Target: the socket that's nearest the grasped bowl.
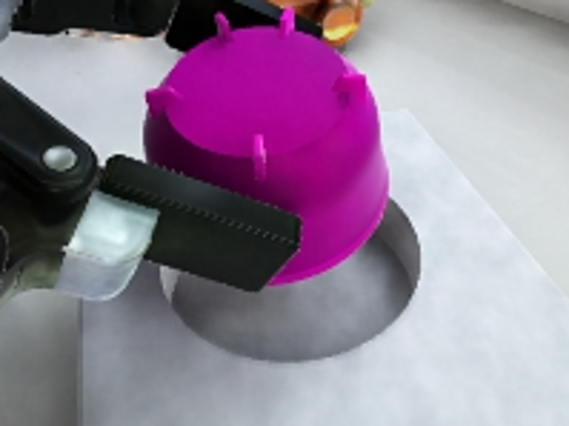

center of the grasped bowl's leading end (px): (268, 176)
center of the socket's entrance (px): (290, 245)
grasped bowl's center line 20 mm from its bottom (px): (261, 122)
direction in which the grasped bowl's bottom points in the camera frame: [0.03, 0.69, 0.72]
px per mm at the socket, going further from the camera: 3.0
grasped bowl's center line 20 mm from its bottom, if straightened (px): (264, 109)
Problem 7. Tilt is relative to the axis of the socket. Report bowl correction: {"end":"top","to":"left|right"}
{"end":"top","to":"right"}
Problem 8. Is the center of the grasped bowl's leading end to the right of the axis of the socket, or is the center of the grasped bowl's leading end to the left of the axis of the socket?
left
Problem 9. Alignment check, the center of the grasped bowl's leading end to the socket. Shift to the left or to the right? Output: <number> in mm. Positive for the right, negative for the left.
4.8
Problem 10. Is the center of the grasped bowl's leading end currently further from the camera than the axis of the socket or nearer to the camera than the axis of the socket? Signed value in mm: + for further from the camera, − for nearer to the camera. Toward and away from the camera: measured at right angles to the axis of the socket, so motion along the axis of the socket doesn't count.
10.5
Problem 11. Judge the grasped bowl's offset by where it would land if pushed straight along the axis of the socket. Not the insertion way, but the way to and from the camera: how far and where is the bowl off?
10.5 mm too far from the camera
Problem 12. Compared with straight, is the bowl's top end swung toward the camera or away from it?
The top end is swung toward the camera.
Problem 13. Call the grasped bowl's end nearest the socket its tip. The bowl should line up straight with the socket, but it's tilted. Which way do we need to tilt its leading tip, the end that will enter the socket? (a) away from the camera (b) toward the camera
b
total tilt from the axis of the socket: 12°
